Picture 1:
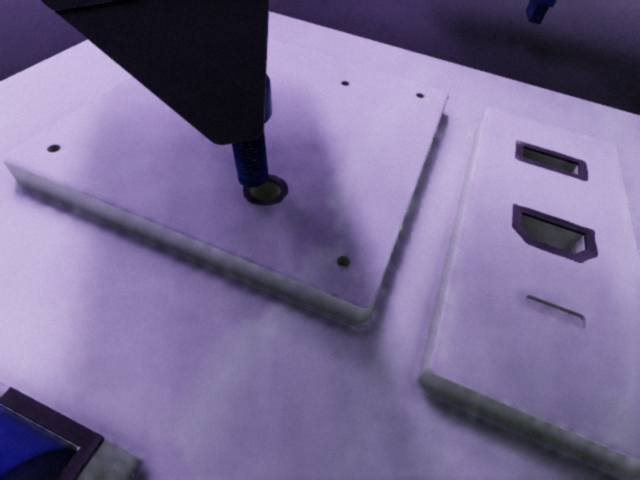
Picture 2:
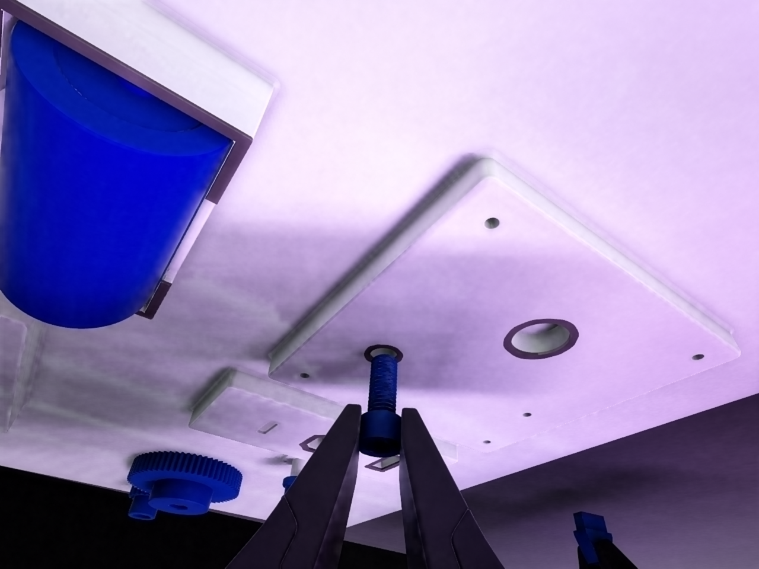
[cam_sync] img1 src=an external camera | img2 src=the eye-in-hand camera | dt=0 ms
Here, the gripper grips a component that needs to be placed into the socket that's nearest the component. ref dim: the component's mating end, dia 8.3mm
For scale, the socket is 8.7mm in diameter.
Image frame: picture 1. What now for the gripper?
Swing the component's tail end 4° right, pivoting on its leading end. Shift the component 3.2 mm right. Then slide it straight in.

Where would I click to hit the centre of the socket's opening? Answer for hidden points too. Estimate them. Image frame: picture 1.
(265, 189)

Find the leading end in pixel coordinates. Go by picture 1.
(253, 177)

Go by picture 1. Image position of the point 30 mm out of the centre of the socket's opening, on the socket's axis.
(263, 90)

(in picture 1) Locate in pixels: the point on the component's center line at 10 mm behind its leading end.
(249, 148)

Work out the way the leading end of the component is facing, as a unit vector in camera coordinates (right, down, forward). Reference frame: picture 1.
[-0.04, 0.60, 0.80]

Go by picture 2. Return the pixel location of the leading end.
(384, 361)

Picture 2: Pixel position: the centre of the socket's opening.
(383, 355)

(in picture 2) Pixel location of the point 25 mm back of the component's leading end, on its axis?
(380, 436)

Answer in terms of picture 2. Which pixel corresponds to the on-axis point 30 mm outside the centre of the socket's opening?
(379, 446)

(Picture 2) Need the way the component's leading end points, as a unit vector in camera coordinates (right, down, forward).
[0.06, -0.71, 0.70]

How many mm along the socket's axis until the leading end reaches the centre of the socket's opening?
4.3 mm

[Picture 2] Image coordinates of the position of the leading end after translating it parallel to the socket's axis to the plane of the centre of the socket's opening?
(385, 350)

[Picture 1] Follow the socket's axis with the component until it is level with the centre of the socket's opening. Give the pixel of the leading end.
(254, 189)

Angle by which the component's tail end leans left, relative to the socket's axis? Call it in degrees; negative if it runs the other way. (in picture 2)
+1

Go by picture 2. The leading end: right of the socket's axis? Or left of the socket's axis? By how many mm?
right, 0.4 mm
